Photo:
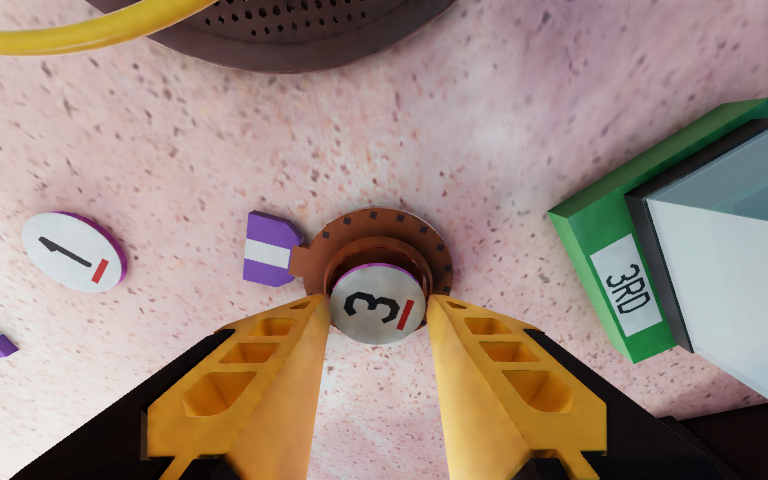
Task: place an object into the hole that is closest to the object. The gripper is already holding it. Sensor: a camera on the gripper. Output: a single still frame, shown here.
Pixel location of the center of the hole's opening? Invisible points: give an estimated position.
(378, 291)
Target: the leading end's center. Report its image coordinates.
(377, 303)
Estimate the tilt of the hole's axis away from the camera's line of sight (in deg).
34
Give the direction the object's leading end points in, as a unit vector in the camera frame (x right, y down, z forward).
[-0.02, -0.37, 0.93]
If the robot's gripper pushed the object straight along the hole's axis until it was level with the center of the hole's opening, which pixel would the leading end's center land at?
(377, 296)
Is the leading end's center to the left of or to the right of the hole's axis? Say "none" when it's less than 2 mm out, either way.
none
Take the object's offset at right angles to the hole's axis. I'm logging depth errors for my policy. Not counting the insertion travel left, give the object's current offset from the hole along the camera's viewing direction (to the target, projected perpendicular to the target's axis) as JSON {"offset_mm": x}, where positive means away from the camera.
{"offset_mm": 2.8}
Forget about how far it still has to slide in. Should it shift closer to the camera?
Yes
